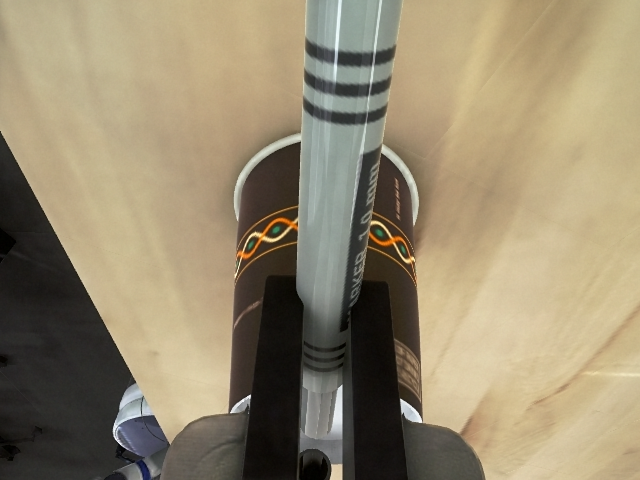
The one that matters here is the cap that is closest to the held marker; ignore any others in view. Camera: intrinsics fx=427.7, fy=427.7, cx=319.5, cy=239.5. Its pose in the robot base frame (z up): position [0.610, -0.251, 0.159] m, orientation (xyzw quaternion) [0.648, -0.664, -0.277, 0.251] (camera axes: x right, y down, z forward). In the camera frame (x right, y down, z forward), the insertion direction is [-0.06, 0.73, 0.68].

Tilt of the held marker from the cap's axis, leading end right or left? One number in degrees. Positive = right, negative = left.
+1

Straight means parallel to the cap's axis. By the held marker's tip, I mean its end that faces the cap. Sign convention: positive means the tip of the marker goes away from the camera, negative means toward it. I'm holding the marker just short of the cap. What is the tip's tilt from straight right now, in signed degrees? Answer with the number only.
-2

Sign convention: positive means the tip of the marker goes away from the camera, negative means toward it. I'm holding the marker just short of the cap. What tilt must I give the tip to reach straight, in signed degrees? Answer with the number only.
2

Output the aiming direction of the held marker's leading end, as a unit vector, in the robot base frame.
[-1.00, 0.08, 0.04]

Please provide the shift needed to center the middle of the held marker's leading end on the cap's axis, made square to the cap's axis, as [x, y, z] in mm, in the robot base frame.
[-0.1, -0.7, -0.3]

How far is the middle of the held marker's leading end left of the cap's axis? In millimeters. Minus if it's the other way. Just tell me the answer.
+0.6

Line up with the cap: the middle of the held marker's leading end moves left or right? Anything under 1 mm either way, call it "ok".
ok

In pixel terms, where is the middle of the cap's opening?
[312, 468]

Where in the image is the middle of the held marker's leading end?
[316, 422]

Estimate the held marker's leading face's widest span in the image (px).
33

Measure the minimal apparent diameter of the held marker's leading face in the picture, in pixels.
32

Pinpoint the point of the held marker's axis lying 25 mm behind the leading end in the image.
[320, 372]

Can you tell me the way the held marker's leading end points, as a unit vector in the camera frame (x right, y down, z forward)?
[-0.05, 0.75, 0.66]

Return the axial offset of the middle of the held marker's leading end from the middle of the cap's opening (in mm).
35.4

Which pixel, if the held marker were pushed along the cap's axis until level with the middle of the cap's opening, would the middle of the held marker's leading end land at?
[310, 468]
